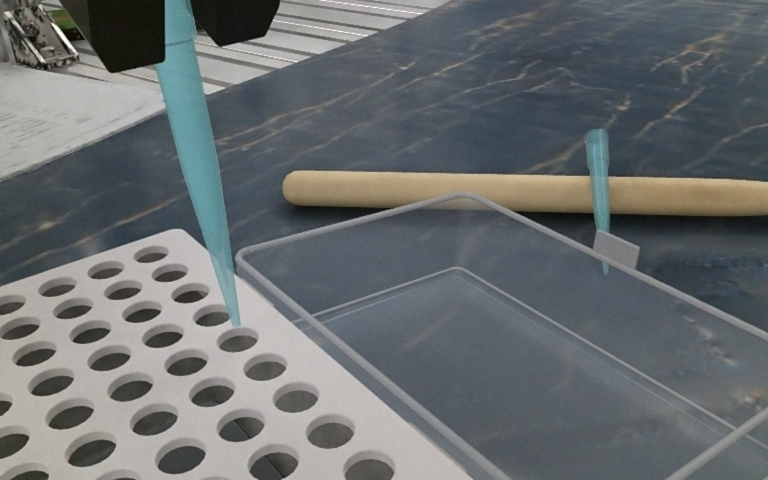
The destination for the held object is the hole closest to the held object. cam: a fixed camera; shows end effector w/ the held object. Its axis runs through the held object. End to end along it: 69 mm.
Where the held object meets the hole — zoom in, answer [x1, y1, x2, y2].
[160, 160, 350, 350]
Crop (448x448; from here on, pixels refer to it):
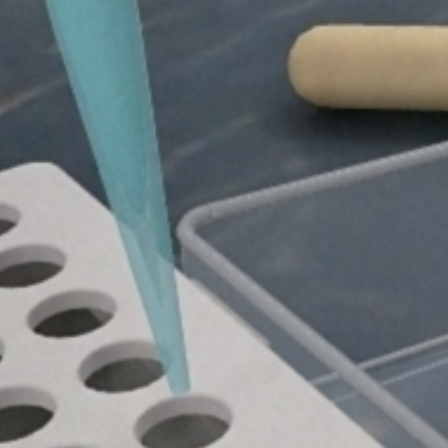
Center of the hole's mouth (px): [183, 422]
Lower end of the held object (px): [181, 389]
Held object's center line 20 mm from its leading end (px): [128, 161]
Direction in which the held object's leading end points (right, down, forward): [0.12, 0.91, 0.40]
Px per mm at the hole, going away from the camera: 7.3
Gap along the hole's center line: 3.1 mm
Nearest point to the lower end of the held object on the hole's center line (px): [178, 391]
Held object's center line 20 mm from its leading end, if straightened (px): [147, 171]
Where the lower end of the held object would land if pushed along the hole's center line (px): [185, 420]
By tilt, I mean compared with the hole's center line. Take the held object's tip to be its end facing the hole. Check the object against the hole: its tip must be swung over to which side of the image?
Left
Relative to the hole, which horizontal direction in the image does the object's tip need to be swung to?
Left
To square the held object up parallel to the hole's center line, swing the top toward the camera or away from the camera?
Toward
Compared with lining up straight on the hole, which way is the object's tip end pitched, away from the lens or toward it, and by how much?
Toward the lens, 7°
